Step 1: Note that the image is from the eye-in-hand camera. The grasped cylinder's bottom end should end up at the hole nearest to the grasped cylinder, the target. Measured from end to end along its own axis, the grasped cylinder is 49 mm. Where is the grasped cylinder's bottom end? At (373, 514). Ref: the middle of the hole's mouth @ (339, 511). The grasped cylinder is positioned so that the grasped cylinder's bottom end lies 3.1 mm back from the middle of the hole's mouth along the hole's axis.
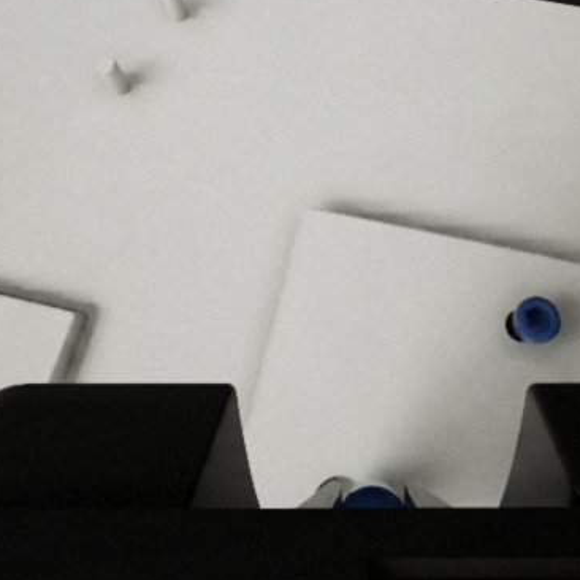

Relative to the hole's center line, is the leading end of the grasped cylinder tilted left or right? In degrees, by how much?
Hard to tell from this view: probably between 19.0 degrees left and 22.0 degrees right. I'd look again from closer, or from another side.
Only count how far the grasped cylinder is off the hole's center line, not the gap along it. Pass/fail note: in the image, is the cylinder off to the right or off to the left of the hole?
Off to the right
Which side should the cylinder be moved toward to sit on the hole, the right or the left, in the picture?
left
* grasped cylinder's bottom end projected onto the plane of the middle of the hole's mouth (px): (373, 512)
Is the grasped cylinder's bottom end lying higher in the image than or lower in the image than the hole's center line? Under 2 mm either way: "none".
none
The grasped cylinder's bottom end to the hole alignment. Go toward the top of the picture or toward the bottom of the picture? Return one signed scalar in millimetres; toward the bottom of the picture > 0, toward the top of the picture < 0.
0
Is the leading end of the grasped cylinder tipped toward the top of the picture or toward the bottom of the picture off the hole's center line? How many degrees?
Unclear from this view: somewhere between 18.0 degrees up and 23.0 degrees down. I'd look again from closer, or from another side.
